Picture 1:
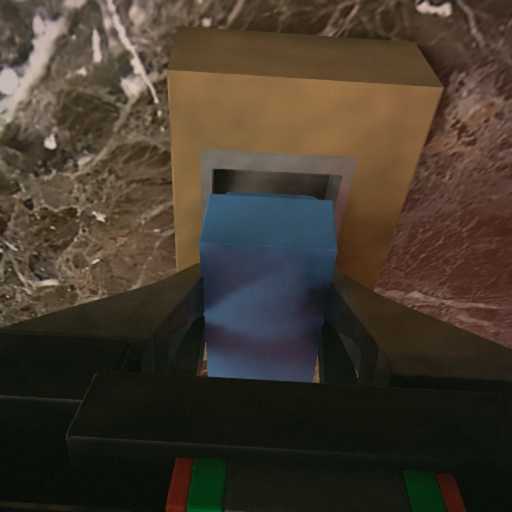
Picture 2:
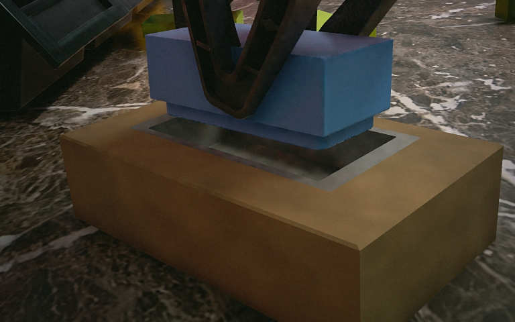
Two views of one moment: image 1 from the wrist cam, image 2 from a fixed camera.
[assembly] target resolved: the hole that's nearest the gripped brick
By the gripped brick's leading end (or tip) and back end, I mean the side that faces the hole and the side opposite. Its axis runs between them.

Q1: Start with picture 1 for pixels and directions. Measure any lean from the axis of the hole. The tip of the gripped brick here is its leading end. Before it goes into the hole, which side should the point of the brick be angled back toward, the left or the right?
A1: It should be angled back toward the left.

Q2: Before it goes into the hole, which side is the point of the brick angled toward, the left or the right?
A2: It's angled toward the right.

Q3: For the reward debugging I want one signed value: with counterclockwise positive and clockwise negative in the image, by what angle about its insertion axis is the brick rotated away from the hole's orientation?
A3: 2.6°
